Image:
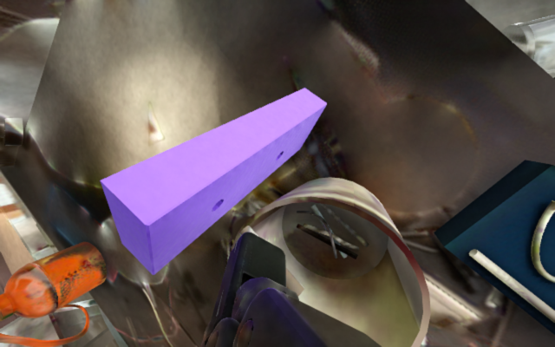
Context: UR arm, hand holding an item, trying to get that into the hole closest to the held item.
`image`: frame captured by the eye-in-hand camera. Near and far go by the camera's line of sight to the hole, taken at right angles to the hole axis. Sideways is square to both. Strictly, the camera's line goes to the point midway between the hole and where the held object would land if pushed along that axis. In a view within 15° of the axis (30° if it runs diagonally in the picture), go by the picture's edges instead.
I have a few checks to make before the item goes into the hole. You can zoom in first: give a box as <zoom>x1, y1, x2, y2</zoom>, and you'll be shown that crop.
<zoom>170, 170, 270, 270</zoom>
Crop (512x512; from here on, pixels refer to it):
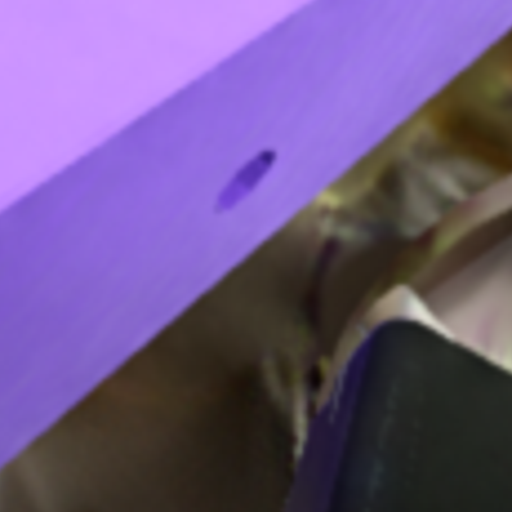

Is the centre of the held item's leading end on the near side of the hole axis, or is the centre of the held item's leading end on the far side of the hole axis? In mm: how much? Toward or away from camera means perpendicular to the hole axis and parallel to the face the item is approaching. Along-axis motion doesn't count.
1.8 mm to the far side

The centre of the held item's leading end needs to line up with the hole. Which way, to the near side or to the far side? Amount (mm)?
1.8 mm to the near side

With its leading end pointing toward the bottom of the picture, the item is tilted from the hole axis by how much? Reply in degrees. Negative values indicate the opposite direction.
-7

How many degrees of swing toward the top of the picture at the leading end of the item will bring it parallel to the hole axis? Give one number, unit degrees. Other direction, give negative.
-7
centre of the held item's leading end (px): (381, 306)
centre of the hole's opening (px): (245, 181)
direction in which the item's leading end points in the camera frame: [-0.69, -0.67, 0.29]
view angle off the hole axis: 74°
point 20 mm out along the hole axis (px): (407, 325)
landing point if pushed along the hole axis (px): (247, 187)
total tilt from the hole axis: 9°
